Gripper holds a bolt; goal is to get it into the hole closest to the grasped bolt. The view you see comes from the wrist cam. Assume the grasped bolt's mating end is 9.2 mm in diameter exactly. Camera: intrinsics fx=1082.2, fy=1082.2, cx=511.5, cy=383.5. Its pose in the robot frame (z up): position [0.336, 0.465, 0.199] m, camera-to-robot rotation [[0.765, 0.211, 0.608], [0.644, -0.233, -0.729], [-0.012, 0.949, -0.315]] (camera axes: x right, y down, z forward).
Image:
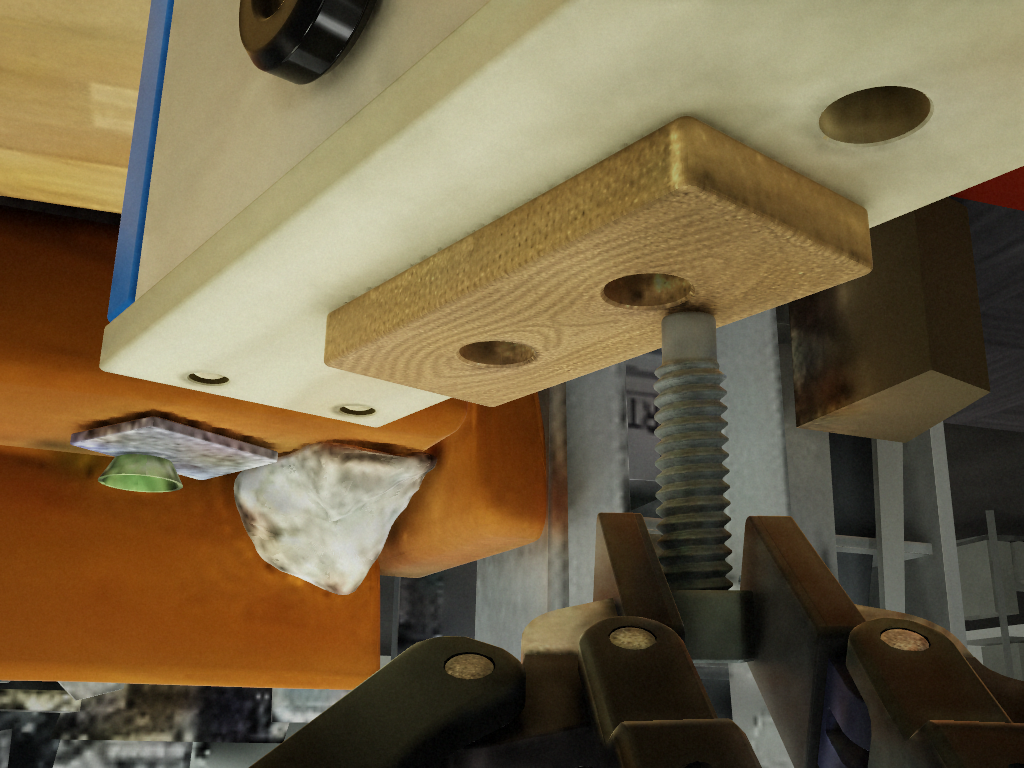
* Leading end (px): (688, 317)
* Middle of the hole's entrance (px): (647, 292)
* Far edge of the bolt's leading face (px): (688, 323)
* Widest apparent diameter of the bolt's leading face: 54 px
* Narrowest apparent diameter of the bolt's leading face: 13 px
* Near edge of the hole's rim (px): (646, 274)
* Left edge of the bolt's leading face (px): (661, 318)
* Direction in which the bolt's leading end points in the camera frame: [0.01, -0.98, 0.19]
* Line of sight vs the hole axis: 67°
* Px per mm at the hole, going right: 6.7
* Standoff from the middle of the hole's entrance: 1 mm
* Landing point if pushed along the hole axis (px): (688, 312)

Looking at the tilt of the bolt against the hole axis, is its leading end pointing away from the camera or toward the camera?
Toward

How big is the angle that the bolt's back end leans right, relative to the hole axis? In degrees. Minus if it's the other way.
-1

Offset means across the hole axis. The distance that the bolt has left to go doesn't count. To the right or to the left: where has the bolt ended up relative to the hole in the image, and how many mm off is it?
To the right, 6 mm

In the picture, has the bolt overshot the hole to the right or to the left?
It has overshot to the right.

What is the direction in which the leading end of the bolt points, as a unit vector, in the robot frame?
[-0.09, 0.10, -0.99]

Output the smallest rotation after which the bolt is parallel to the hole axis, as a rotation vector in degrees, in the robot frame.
[-6, -5, 0]

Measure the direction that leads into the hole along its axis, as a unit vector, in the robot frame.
[0.00, 0.00, -1.00]

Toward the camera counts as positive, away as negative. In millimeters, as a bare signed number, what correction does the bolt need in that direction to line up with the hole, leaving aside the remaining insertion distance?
9
